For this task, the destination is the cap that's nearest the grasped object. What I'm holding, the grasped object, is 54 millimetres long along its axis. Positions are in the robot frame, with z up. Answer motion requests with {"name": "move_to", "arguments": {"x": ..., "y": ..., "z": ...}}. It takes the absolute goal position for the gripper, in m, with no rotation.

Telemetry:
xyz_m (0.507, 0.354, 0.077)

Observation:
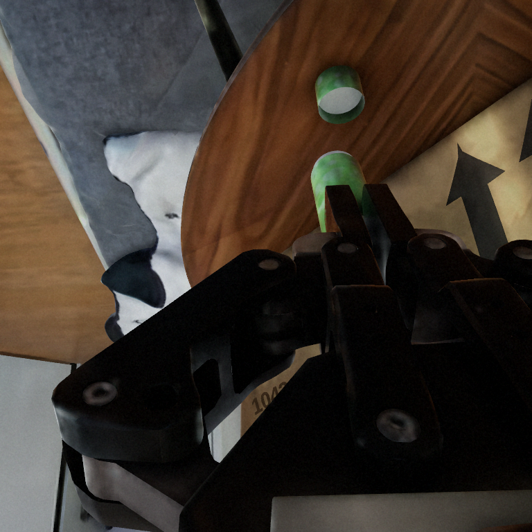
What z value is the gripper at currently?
0.077

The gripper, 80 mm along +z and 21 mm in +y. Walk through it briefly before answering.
Now at (0.507, 0.354, 0.077)
Move by (0.000, 0.021, 0.080)
x: 0.507 + 0.000 = 0.507
y: 0.354 + 0.021 = 0.375
z: 0.077 + 0.080 = 0.157
Final answer: {"name": "move_to", "arguments": {"x": 0.507, "y": 0.375, "z": 0.157}}

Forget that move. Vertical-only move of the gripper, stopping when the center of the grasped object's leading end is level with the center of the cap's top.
{"name": "move_to", "arguments": {"x": 0.507, "y": 0.354, "z": 0.041}}
